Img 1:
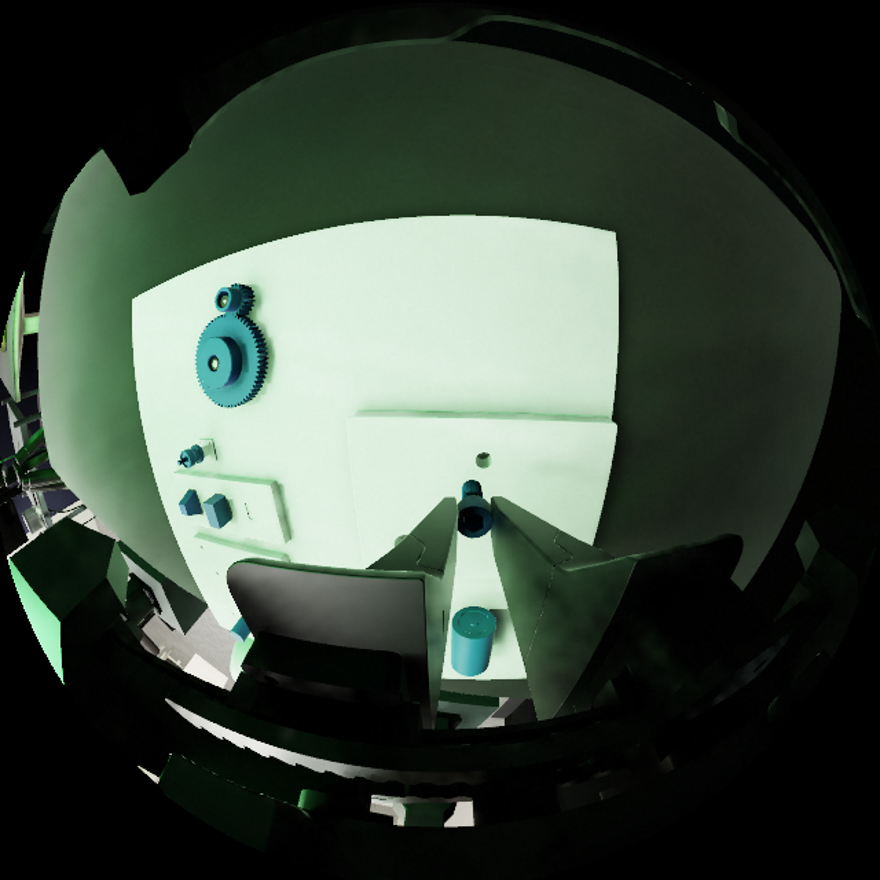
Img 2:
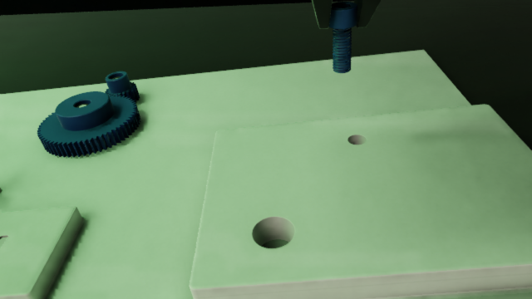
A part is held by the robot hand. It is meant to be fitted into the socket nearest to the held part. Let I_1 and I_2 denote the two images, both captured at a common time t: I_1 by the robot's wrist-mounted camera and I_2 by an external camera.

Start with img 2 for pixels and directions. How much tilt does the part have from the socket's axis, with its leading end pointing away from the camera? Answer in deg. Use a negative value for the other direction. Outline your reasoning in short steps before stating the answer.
Leading end at x=341, y=69
20 mm back along its center line: x=341, y=26
If it were straight, that would be at x=341, y=26
The difference has a component of 0.3 px away from the camera
At about 0.8 px/mm, that's 0.3 / 0.8 = 0.4 mm
Its rear end leans asin(0.4 / 20) = 1° that way, so its leading end points toward the camera
=> -1
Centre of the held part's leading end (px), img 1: x=471, y=487
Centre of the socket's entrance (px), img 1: x=484, y=460
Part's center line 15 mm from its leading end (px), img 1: x=472, y=505
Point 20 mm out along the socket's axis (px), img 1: x=486, y=475
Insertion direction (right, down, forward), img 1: [0.08, -0.30, 0.95]
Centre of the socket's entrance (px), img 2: x=357, y=139
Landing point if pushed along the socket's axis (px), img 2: x=342, y=138
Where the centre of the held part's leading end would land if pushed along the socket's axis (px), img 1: x=470, y=456
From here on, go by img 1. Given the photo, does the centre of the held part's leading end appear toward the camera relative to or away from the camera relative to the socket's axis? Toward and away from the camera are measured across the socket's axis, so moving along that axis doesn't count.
Toward
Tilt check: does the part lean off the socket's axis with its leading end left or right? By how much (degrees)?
Left, 1°
